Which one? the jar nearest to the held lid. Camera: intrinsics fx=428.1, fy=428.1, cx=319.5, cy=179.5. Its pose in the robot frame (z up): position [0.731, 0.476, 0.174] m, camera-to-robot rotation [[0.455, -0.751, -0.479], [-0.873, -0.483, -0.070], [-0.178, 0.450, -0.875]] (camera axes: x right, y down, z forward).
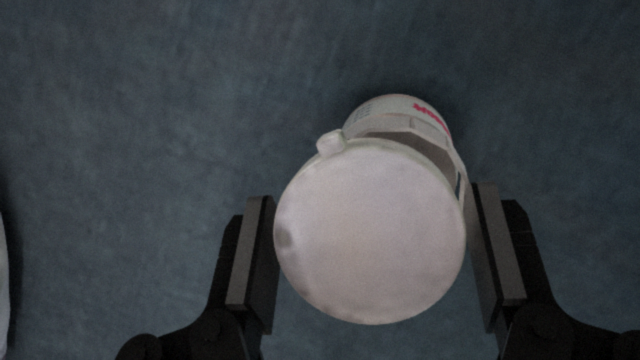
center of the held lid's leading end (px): [368, 223]
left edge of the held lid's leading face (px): [283, 213]
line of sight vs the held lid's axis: 22°
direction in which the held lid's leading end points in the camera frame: [0.15, -0.27, 0.95]

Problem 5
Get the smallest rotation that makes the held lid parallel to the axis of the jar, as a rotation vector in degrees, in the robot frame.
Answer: [4, -11, 0]

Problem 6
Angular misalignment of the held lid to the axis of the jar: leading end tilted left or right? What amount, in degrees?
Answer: left, 1°

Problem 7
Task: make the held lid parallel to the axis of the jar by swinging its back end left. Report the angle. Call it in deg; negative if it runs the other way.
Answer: 1

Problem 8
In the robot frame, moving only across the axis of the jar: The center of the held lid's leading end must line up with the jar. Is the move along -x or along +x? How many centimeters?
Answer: +x, 0.25 cm

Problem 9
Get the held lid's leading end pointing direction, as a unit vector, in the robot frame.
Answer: [-0.19, -0.07, -0.98]

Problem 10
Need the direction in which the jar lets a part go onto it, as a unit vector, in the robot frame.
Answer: [0.00, 0.00, -1.00]

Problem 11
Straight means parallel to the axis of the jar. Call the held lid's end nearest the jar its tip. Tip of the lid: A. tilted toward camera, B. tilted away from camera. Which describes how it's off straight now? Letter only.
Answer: B

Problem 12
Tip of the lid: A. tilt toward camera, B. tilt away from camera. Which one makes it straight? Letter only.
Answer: A
